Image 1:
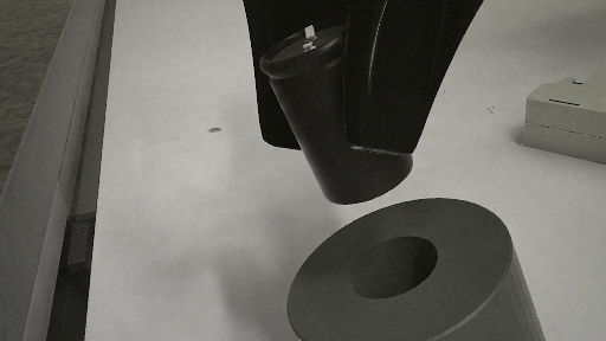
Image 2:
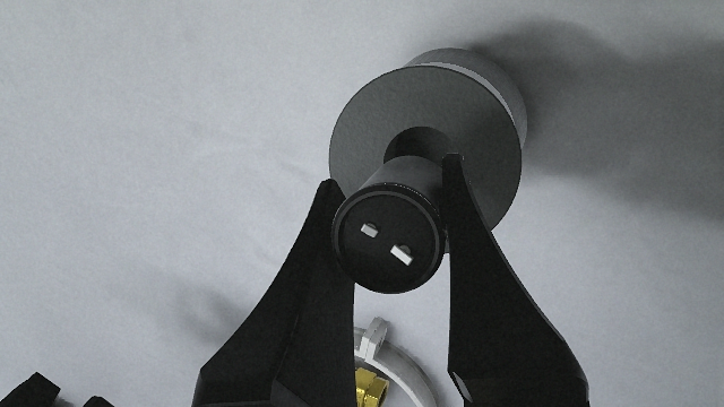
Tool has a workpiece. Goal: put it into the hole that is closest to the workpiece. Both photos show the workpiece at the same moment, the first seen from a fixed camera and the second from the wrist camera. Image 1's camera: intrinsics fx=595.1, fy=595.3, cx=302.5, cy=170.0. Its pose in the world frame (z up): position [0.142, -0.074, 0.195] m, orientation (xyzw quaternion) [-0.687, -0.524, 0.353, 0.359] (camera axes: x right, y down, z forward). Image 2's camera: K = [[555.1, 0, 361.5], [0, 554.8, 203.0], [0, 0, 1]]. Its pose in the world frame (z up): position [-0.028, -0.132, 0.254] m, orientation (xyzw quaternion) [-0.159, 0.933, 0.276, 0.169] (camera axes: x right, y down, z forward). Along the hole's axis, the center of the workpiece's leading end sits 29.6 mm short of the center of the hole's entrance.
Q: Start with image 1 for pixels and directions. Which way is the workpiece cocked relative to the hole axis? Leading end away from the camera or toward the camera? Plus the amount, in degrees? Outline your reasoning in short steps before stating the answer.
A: If it were straight, the workpiece would be seen about 63° from end-on
It's seen about 63° from end-on
Its tail end leans 63 - 63 = 0°
Answer: 0°
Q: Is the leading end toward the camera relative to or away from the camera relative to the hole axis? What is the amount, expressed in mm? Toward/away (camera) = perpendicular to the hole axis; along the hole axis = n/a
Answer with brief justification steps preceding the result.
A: Image 1: leading end at [368, 178], hole at [392, 265]
Image 2: leading end at [411, 197], hole at [421, 165]
Let g be the gap along the axis, d the offset away from image 1's camera, and s the offset to the right in image 1
s ≈ 4.1 mm
In image 1 it looks 25.4 mm out along the axis: 0.82 g + 0.58 d - 0.01 s = 25.4
In image 2 it looks 2.6 mm across the axis (right is positive): 0.99 d + 0.11 s = 2.6
Solving: g = 29.5 mm, d = 2.2 mm
Answer: 2.2 mm away
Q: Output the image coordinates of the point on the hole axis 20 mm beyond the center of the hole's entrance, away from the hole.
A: [368, 213]
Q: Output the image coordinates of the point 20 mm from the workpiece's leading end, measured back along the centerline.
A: [342, 118]
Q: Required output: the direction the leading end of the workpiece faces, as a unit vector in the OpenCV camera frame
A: [0.40, 0.82, 0.41]
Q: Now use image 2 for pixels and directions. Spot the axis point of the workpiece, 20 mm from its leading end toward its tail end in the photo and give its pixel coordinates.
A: [401, 214]
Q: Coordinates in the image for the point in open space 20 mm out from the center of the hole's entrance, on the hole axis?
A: [414, 176]
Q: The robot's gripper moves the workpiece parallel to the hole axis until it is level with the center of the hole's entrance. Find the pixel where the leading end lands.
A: [422, 177]
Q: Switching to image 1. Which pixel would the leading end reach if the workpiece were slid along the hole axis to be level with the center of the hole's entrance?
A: [402, 256]
